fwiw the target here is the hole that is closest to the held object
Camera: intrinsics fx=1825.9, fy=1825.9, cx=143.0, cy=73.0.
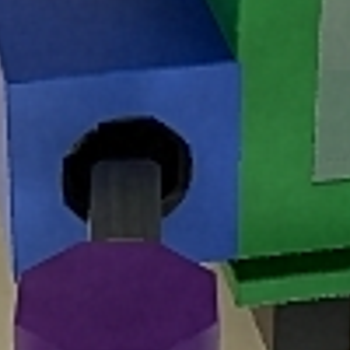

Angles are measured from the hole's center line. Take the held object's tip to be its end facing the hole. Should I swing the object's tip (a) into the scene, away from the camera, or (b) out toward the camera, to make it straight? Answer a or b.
b

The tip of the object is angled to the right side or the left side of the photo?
It is angled to the right side.

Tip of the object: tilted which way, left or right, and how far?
10° to the right
